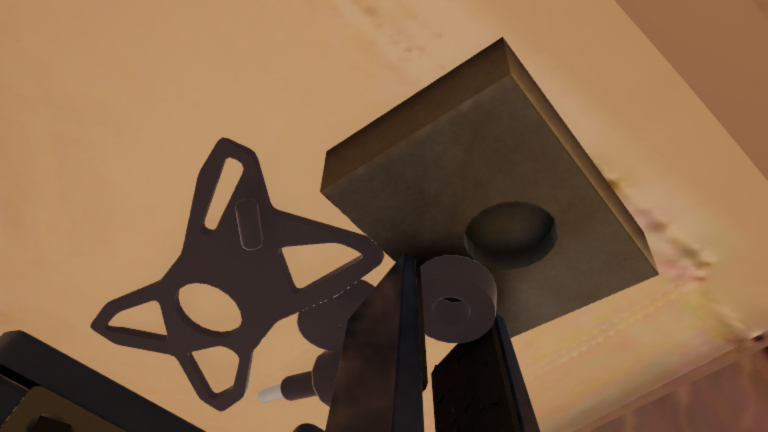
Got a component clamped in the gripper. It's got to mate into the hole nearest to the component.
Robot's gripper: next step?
Tilt the component's tail end 6 degrees right and 8 degrees away from the camera, pivoting on its leading end. Move the component 16 mm right and 14 mm towards the camera. Then slide it straight in.
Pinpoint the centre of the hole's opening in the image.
[510, 237]
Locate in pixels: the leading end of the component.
[454, 287]
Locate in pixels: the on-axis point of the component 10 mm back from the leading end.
[451, 312]
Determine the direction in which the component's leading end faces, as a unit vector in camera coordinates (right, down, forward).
[0.16, -0.57, 0.81]
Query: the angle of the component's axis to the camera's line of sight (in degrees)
41 degrees
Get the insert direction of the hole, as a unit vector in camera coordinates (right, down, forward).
[0.03, -0.66, 0.75]
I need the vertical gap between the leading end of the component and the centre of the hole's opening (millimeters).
3 mm
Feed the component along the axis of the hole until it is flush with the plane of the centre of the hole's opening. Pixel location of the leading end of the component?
[453, 278]
